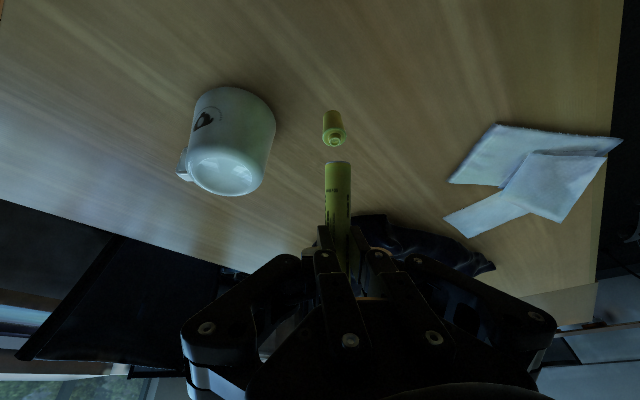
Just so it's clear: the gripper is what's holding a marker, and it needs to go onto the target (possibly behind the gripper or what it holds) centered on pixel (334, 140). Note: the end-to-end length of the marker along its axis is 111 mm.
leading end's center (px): [337, 164]
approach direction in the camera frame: [-0.05, -0.80, 0.60]
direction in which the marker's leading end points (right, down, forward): [0.01, -0.99, 0.13]
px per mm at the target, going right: 1.3
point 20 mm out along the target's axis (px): [337, 159]
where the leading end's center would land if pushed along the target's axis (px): [334, 140]
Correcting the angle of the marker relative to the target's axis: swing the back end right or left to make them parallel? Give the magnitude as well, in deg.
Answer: 7° right
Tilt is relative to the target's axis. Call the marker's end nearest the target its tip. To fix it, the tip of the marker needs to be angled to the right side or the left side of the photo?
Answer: It needs to be angled to the left side.
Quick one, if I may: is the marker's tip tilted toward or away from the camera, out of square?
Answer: Toward
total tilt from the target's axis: 29°
